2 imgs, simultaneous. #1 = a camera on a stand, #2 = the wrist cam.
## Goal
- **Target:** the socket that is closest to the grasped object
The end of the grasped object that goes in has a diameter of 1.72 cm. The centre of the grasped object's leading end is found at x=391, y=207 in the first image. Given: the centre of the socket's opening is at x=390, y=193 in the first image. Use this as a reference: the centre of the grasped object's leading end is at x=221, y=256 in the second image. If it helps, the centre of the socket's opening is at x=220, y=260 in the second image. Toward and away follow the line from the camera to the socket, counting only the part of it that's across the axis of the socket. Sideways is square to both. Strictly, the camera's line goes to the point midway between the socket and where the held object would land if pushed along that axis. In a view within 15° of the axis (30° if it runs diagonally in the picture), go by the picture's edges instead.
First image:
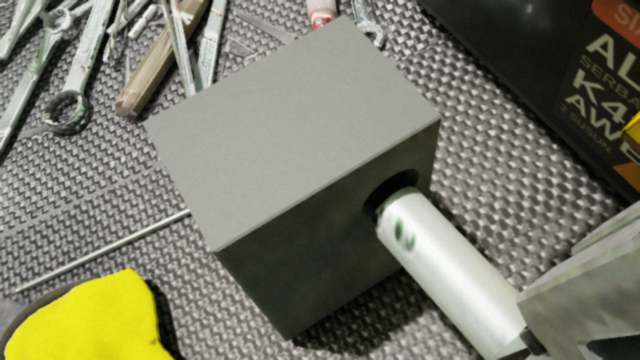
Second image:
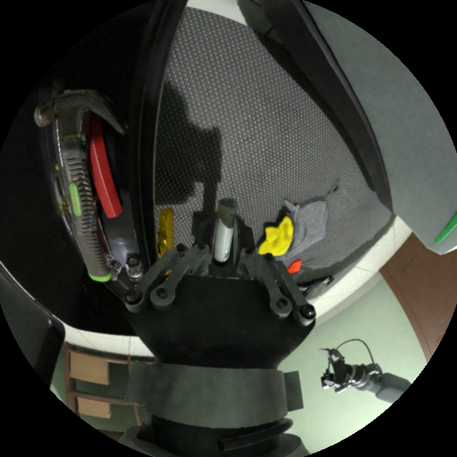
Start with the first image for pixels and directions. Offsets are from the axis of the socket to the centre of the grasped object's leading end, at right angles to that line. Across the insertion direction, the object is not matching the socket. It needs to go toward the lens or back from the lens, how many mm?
Toward the lens, 4.5 mm.
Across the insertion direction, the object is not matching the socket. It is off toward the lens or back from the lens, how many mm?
Back from the lens, 4.5 mm.
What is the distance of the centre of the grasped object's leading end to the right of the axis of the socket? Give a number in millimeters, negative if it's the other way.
-2.2
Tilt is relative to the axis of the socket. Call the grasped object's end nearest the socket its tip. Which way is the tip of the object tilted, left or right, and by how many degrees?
Left, 4.5 degrees
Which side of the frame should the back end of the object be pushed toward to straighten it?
Left
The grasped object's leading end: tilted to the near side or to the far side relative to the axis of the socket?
Near side
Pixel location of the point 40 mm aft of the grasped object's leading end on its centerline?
x=497, y=321
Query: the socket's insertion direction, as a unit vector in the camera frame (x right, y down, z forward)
[-0.52, -0.72, 0.46]
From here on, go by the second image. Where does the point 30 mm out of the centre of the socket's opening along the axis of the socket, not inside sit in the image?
x=225, y=242
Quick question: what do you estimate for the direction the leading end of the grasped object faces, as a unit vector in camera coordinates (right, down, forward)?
[-0.12, 0.78, 0.62]
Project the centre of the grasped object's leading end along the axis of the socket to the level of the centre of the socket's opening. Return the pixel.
x=220, y=257
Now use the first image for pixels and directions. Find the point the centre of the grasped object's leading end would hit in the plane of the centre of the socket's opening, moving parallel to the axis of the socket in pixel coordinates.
x=388, y=202
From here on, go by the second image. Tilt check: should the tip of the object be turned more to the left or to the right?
left
